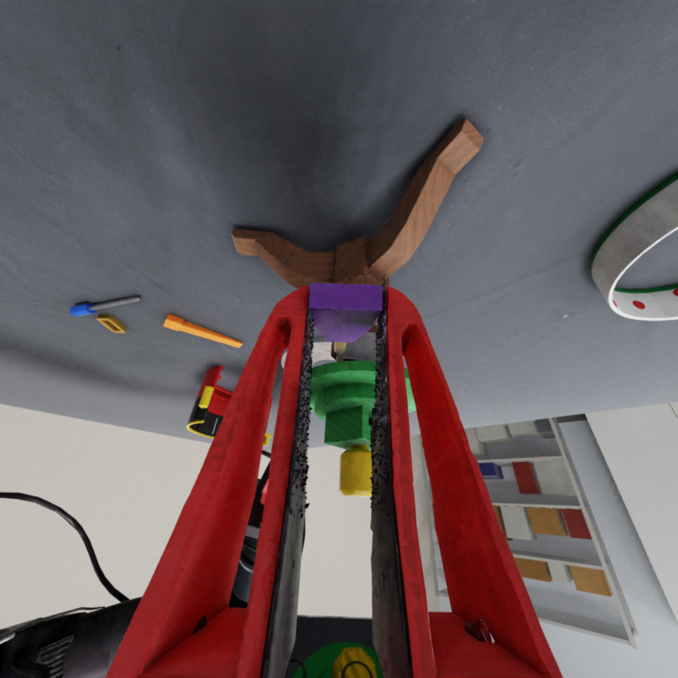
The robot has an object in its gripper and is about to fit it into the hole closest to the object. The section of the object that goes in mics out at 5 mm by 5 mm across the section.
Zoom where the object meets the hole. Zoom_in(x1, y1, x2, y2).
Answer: zoom_in(300, 300, 400, 400)
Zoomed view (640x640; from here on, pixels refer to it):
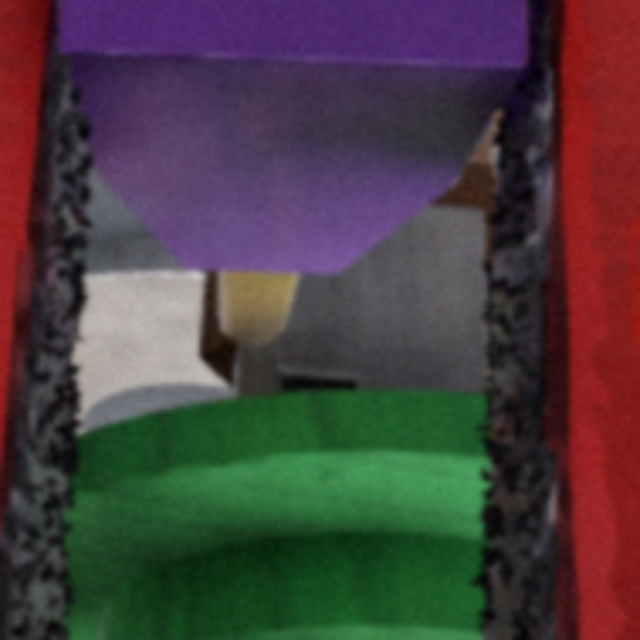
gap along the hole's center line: 4.4 mm
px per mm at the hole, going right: 12.9
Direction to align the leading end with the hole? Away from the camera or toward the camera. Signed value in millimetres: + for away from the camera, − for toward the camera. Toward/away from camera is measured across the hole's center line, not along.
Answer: -4.6
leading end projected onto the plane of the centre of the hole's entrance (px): (247, 341)
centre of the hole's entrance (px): (319, 407)
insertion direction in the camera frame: [-0.07, 0.53, 0.85]
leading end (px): (251, 313)
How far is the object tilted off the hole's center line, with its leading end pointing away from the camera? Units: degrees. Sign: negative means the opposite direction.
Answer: 21
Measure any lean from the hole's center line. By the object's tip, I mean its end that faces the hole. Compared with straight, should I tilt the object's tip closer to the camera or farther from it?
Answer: Closer to the camera.
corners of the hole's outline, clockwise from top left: (283, 370), (357, 376), (356, 444), (279, 438)
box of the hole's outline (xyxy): [279, 370, 357, 444]
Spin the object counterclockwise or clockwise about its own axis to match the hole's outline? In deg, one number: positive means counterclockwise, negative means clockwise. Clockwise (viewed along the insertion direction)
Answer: -2
